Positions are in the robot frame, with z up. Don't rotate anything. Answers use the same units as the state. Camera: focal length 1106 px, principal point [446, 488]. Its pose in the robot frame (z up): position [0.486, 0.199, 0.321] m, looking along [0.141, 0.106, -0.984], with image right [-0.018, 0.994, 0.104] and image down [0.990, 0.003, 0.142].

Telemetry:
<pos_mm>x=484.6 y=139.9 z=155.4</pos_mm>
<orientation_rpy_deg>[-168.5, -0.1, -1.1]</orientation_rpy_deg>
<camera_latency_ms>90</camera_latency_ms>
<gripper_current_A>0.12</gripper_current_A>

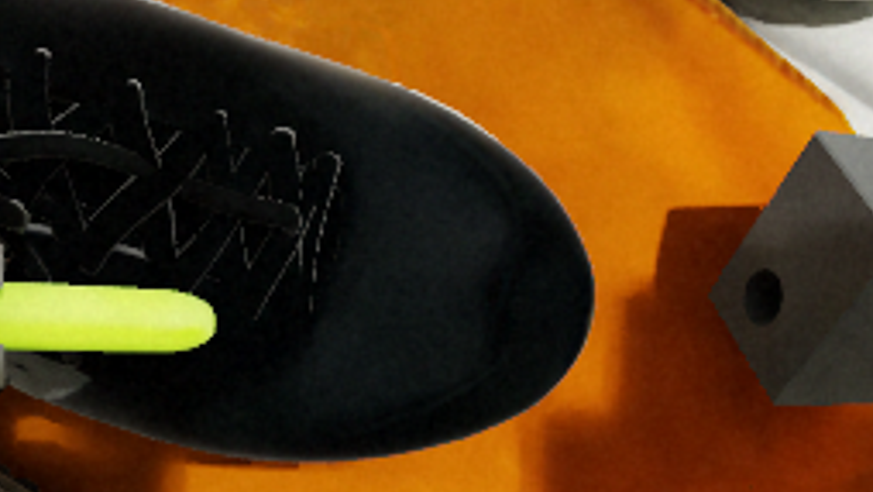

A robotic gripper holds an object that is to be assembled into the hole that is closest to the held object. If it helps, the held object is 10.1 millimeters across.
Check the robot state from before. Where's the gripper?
x=484.6 y=139.9 z=155.4
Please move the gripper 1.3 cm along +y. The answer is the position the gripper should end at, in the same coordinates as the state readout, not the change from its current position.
x=484.6 y=152.9 z=155.4
